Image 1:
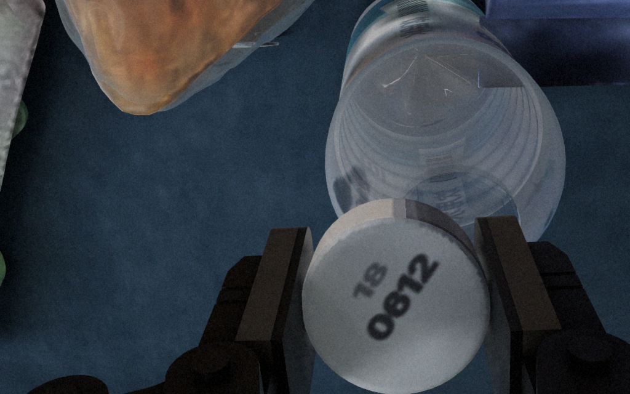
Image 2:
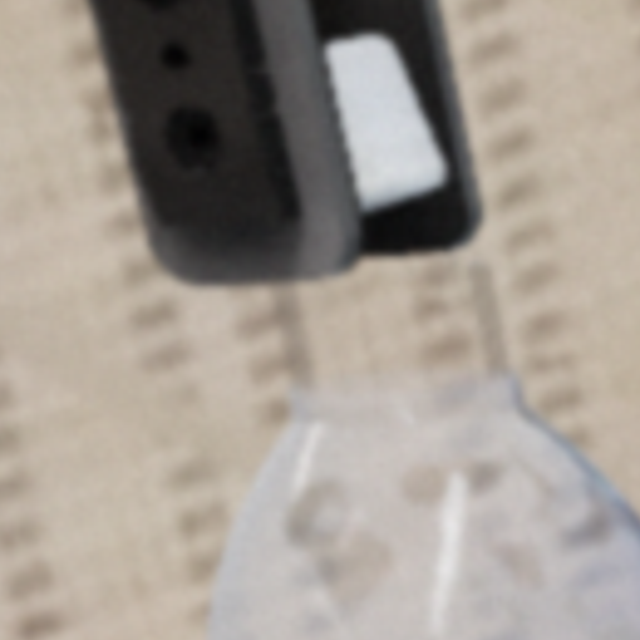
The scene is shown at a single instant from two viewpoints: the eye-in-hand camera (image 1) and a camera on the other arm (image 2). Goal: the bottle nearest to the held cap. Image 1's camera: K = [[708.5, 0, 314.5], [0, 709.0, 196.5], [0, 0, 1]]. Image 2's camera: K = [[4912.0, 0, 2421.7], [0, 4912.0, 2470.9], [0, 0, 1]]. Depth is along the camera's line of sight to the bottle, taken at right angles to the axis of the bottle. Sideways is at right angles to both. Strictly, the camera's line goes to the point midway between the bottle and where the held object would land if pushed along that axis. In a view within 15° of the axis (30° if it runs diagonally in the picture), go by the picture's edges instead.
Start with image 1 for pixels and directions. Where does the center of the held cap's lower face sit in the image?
(394, 278)
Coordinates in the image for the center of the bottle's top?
(461, 262)
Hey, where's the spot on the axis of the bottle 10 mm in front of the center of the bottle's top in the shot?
(467, 292)
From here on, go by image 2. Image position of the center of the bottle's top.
(380, 267)
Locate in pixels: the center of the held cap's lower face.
(320, 221)
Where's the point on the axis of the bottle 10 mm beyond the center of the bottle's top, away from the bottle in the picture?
(360, 173)
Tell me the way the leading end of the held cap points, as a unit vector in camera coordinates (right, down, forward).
[0.26, 0.84, 0.47]
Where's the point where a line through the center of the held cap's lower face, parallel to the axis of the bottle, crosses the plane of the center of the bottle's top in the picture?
(332, 276)
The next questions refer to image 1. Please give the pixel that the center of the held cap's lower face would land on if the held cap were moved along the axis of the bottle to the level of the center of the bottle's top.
(394, 261)
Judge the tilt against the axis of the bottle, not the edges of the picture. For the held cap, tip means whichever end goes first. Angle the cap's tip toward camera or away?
toward
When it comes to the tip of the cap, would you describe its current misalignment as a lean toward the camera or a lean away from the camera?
Away
